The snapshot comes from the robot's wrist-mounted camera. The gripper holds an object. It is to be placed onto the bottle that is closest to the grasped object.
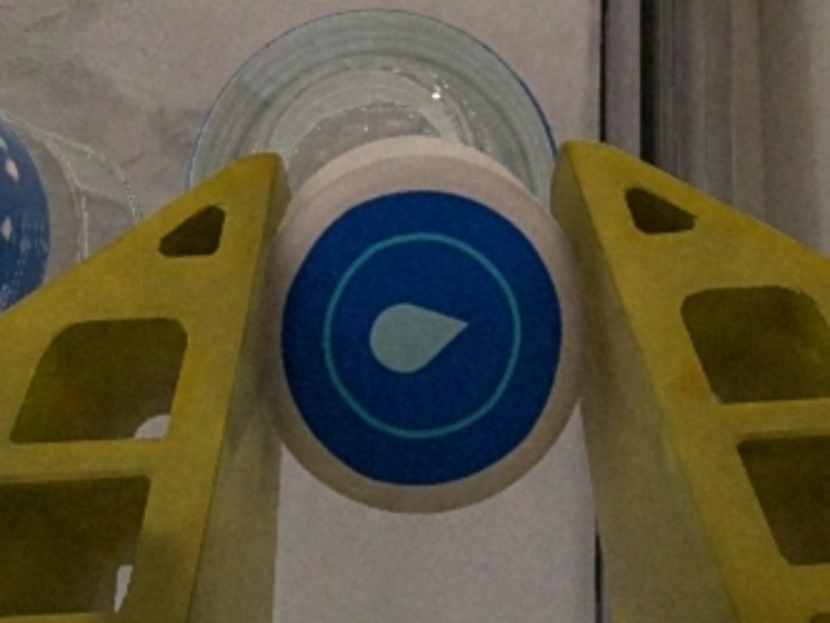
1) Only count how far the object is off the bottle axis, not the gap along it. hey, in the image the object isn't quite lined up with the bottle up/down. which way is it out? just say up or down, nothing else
down

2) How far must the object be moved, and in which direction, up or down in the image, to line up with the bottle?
13.1 mm up

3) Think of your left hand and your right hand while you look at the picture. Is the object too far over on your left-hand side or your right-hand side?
It's too far over on the right-hand side.

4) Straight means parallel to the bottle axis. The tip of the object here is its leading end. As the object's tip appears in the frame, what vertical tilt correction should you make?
Tip tilted down

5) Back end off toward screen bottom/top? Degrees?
Toward screen bottom, 12°

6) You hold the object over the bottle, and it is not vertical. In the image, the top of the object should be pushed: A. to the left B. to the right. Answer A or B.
A

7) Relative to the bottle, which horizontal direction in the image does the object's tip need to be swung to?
Right

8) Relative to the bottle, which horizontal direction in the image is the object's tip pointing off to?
Left
